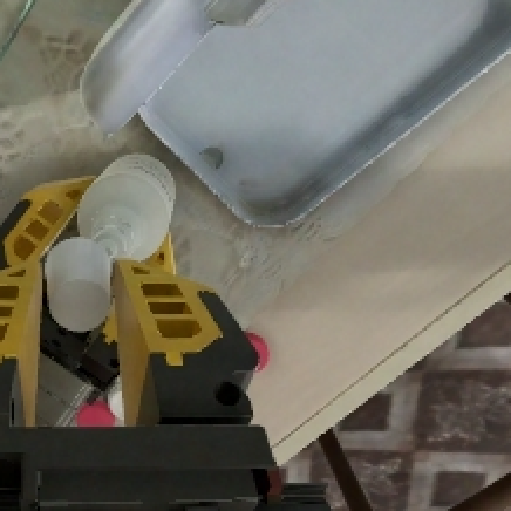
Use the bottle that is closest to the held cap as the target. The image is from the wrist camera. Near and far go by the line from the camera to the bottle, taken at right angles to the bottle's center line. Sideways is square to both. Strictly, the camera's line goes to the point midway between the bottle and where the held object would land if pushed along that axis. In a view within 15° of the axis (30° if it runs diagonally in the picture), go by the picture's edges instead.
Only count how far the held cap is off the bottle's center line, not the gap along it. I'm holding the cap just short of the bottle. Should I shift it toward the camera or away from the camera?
I should shift it toward the camera.
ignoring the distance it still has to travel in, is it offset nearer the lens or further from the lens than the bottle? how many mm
further from the lens, 5.1 mm
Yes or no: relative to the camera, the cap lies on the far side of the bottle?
Yes
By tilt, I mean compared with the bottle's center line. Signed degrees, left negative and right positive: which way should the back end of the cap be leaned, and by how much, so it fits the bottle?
-13°
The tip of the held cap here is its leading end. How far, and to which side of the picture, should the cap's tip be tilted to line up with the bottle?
13° to the right
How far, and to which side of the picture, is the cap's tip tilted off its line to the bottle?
13° to the left
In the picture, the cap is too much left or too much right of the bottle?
Too much left
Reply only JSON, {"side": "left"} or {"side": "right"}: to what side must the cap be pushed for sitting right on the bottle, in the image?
{"side": "right"}
